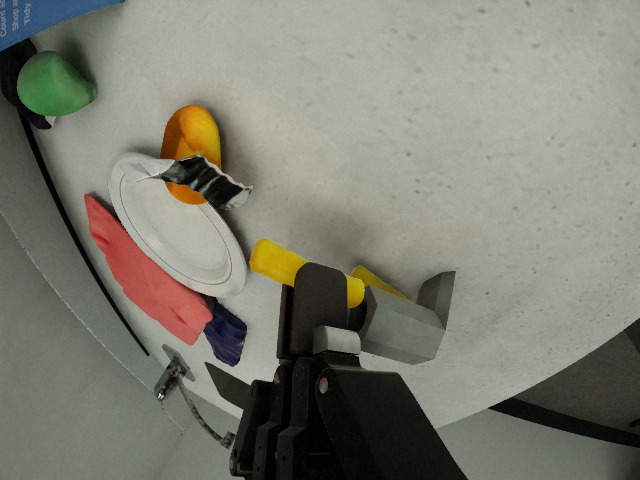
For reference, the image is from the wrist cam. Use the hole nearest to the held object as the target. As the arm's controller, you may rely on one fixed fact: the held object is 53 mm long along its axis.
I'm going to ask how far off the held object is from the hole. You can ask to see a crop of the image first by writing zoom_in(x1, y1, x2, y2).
zoom_in(250, 210, 410, 370)
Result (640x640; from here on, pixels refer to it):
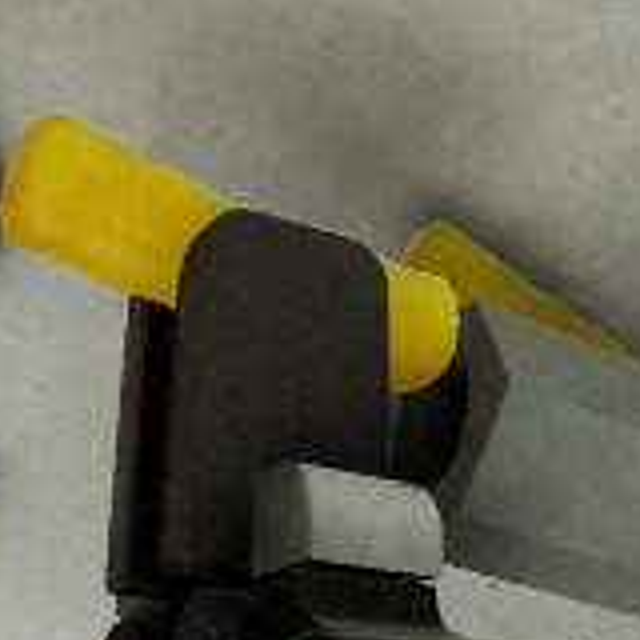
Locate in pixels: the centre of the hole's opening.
(428, 421)
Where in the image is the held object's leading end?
(438, 341)
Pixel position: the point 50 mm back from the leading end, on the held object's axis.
(43, 178)
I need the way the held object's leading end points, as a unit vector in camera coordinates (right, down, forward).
[0.85, 0.39, 0.34]
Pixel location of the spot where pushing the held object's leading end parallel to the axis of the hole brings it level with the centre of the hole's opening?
(464, 352)
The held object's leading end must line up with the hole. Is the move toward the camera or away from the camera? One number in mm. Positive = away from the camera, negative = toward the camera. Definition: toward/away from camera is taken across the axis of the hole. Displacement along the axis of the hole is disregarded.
2.0
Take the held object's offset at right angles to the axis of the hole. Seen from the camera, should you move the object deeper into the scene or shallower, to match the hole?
Deeper
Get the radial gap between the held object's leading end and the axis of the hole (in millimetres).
9.4 mm
